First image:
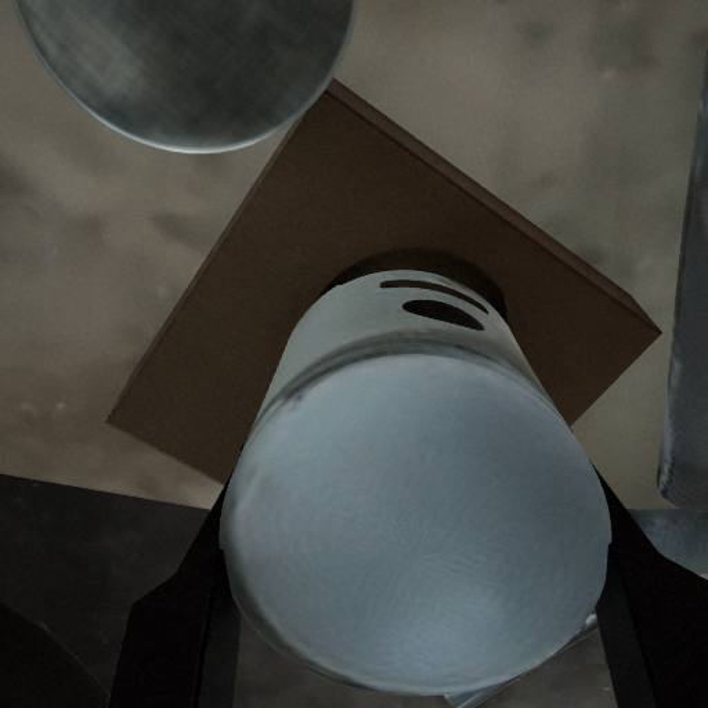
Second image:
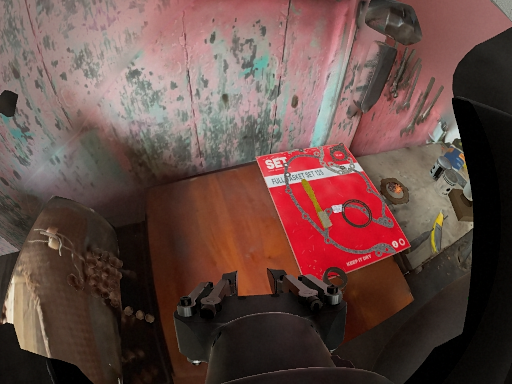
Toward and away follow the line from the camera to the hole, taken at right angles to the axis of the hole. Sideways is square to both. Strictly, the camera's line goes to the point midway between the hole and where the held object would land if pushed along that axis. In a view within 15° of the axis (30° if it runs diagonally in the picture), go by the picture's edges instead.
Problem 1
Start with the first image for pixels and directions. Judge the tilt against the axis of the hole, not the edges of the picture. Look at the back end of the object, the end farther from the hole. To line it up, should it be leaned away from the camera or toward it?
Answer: Away
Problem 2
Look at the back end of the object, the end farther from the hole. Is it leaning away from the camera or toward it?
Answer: Toward it
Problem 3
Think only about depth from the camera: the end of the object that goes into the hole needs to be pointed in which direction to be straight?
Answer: Toward the camera
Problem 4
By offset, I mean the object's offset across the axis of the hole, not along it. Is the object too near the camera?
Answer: Yes
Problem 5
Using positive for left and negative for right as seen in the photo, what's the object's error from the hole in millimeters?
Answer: +3 mm
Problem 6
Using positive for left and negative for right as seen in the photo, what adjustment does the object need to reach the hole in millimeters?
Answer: -3 mm
